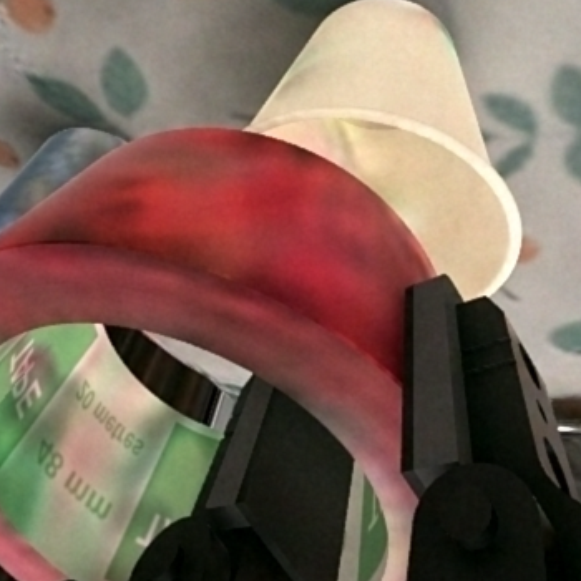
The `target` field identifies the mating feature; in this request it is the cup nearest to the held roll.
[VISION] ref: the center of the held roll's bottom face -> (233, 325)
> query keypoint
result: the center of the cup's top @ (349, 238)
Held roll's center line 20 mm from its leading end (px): (206, 385)
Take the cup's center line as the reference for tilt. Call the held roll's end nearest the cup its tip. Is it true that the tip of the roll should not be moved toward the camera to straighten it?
No
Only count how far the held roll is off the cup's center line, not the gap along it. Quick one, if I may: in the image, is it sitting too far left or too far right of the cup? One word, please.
left
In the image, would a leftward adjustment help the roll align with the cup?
No
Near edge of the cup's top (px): (392, 116)
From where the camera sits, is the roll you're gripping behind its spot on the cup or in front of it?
Behind
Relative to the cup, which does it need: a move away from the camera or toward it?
toward
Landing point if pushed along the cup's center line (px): (254, 263)
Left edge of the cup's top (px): (199, 197)
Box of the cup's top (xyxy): [200, 110, 520, 327]
